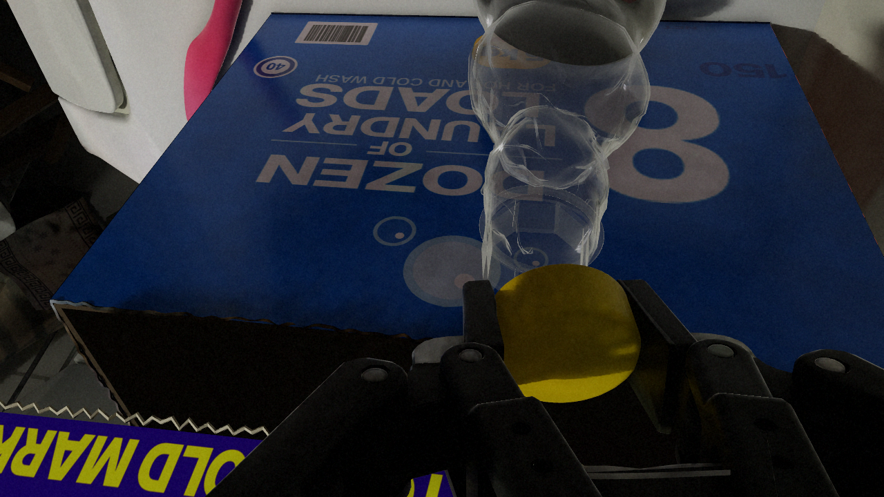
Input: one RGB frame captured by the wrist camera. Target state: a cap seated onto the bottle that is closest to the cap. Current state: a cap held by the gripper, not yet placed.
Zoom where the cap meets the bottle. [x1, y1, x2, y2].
[420, 150, 700, 430]
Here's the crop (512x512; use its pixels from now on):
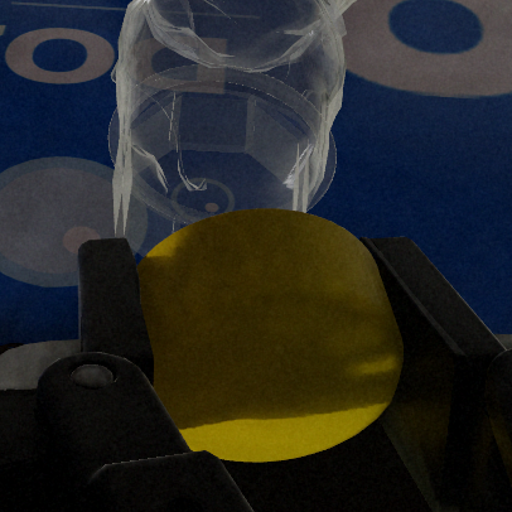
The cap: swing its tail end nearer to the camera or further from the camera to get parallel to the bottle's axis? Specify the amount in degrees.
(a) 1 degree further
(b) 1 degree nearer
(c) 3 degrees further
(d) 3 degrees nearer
c
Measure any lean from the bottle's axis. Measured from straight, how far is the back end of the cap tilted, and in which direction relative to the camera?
3°, toward the camera
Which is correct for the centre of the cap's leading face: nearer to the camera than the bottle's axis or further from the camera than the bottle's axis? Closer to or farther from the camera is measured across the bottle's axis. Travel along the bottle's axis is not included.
Nearer
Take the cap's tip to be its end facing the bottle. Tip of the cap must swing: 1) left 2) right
2
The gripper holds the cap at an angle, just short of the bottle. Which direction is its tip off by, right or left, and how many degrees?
Left, 11 degrees
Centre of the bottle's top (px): [208, 215]
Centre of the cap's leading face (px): [250, 300]
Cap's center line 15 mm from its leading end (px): [270, 384]
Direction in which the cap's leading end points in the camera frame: [-0.03, -0.65, 0.76]
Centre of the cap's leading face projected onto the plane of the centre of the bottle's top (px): [255, 214]
